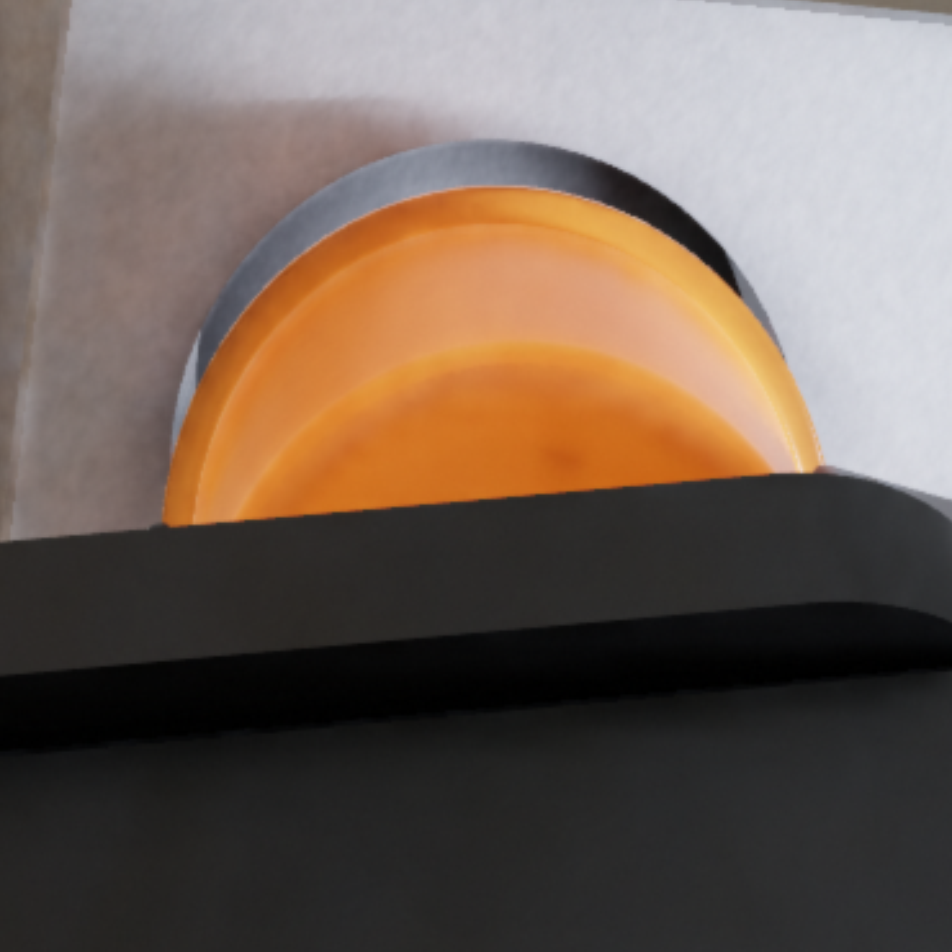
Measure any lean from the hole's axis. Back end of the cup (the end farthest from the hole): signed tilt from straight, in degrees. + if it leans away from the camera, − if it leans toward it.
-7°
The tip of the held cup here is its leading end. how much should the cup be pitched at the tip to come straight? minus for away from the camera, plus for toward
+7°
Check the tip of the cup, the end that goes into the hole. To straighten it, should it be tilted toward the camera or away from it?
Toward the camera
